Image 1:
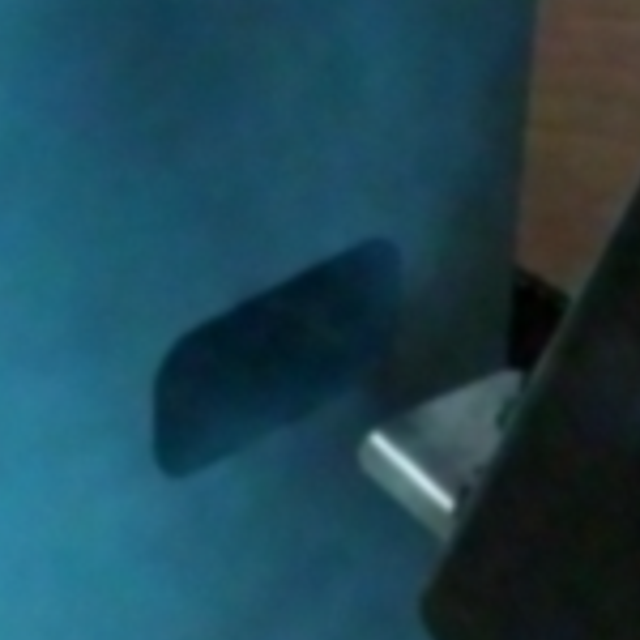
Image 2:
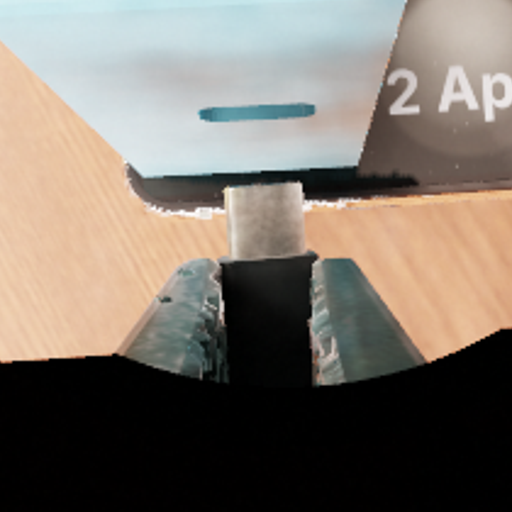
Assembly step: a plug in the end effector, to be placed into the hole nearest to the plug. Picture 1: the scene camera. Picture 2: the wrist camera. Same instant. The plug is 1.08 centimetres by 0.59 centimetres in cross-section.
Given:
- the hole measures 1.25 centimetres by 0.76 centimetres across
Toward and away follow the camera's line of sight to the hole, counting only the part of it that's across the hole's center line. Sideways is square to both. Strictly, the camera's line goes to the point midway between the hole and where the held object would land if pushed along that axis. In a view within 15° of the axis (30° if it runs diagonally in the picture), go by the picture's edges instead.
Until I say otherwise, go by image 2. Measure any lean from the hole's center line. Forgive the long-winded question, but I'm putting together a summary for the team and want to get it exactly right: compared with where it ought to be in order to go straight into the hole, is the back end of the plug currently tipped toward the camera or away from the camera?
Away
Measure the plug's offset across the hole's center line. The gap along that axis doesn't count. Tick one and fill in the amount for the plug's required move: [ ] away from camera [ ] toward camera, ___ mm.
Away from camera, 2.0 mm
